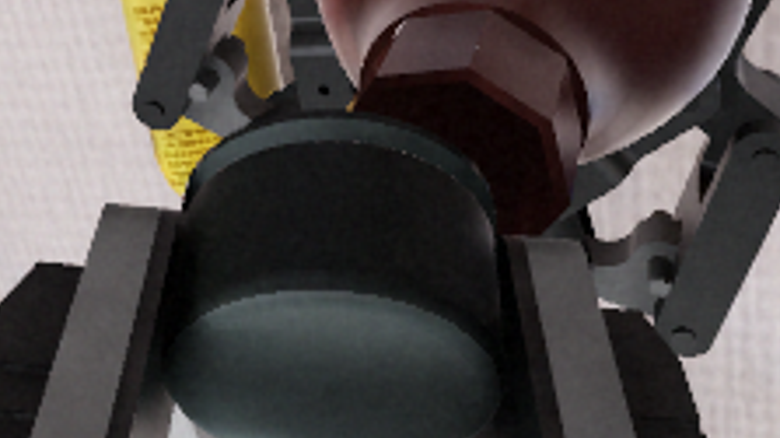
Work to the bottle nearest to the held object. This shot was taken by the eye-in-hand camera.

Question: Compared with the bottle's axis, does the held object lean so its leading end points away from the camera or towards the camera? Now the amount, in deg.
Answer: 9° towards
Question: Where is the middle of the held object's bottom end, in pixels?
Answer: [337, 219]
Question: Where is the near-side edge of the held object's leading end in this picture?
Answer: [380, 114]
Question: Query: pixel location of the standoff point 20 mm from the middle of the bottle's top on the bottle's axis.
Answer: [402, 312]
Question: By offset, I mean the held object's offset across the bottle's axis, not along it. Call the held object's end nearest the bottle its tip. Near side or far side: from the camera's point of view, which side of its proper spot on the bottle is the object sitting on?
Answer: Far side
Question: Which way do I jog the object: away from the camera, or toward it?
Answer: toward
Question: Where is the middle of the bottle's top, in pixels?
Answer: [447, 169]
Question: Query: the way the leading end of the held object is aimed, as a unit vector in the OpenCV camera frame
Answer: [0.08, -0.63, 0.77]
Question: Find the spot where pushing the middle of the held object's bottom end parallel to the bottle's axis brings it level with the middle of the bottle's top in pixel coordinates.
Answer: [359, 170]
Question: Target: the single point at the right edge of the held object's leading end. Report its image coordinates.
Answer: [489, 245]
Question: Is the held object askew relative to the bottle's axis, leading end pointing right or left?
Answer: left
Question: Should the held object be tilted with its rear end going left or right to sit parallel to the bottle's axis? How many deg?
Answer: 16° left
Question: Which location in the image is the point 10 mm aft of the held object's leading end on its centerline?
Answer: [333, 310]
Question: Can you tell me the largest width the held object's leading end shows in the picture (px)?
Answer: 314
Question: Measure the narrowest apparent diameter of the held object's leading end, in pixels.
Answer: 199
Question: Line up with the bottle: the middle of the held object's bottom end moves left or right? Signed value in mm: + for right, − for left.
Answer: 8.1
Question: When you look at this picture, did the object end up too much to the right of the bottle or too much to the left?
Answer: left
